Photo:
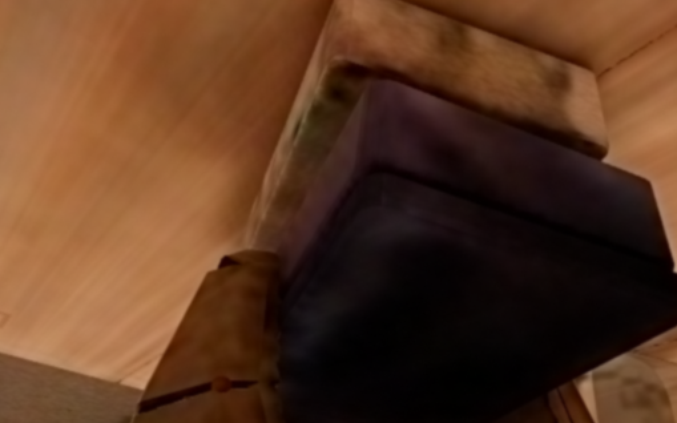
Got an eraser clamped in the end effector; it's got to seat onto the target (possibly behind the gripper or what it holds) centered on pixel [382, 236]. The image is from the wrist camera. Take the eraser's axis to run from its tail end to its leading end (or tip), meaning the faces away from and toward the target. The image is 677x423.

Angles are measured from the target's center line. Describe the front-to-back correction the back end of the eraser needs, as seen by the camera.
Leaning away from the camera

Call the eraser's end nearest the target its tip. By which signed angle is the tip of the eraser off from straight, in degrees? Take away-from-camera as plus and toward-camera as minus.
+4°

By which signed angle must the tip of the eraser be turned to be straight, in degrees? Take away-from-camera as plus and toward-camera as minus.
-4°

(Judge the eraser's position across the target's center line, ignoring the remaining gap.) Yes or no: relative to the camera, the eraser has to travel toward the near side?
Yes

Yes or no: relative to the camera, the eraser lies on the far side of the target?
Yes

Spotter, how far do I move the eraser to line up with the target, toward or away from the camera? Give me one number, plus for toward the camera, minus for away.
+5 mm

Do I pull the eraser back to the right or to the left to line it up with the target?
left

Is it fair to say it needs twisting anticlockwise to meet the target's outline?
Yes

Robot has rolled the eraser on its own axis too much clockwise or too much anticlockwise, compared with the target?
clockwise
